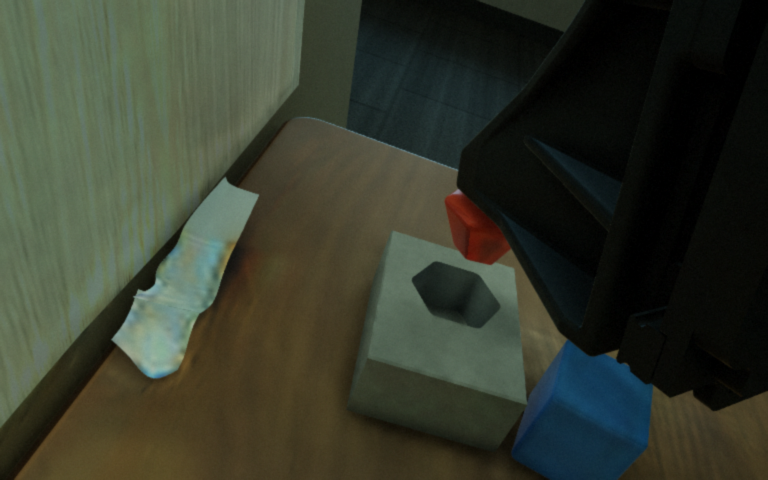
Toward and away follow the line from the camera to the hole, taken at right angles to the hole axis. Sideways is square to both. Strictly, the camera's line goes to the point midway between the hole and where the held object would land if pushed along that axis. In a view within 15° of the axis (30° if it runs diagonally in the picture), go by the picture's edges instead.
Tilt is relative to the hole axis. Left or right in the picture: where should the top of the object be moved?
Right

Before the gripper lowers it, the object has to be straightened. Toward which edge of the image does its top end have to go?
Right

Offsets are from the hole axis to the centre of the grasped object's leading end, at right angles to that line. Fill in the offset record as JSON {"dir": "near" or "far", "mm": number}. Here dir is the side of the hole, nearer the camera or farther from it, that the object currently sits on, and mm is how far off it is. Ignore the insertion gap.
{"dir": "near", "mm": 2.5}

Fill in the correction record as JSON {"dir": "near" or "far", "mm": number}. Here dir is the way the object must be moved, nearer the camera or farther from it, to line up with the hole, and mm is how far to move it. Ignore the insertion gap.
{"dir": "far", "mm": 2.5}

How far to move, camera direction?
2.5 mm away from the camera.
